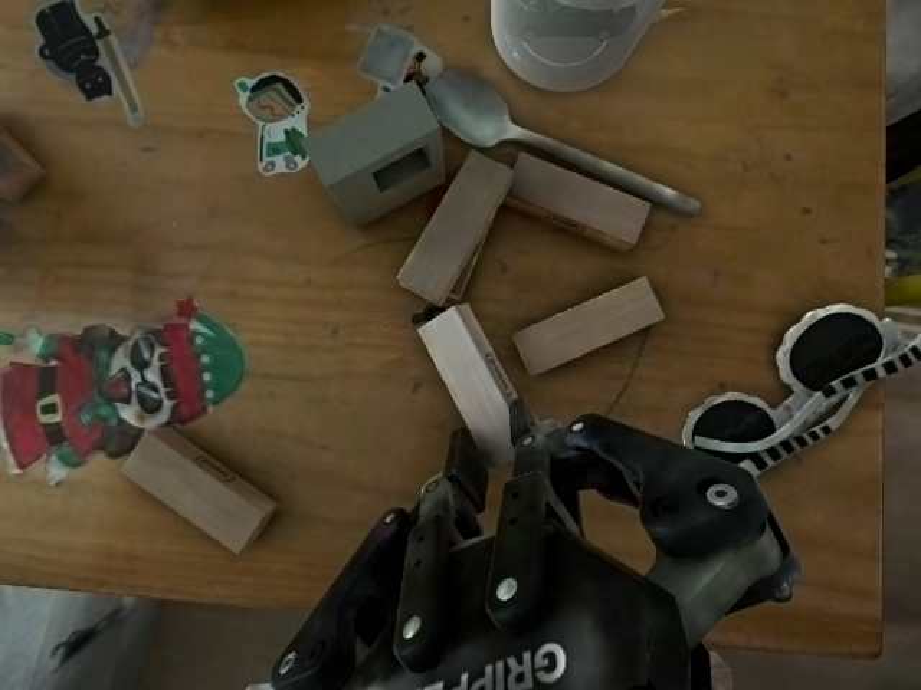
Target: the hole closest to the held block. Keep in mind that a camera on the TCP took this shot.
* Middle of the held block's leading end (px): (442, 316)
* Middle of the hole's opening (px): (403, 169)
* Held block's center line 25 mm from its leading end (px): (466, 361)
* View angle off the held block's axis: 81 deg
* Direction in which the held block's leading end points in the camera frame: [-0.47, -0.88, 0.08]
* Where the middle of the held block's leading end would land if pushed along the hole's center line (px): (374, 191)

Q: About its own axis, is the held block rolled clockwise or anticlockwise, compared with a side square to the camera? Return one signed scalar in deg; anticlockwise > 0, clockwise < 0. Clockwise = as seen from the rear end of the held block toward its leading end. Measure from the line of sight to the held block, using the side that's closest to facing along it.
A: 30

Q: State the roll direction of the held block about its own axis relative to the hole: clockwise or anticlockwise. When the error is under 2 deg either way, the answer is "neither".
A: Anticlockwise

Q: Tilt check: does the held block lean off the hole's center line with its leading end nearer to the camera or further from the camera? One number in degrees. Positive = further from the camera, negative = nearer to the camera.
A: 1

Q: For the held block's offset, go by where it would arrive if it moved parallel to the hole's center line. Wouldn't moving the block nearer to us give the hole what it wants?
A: Yes

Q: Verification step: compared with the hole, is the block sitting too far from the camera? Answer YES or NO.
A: YES

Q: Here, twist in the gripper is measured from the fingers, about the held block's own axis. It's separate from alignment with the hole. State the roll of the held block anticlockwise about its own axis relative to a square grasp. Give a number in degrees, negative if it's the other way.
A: 15
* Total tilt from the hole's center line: 1 deg
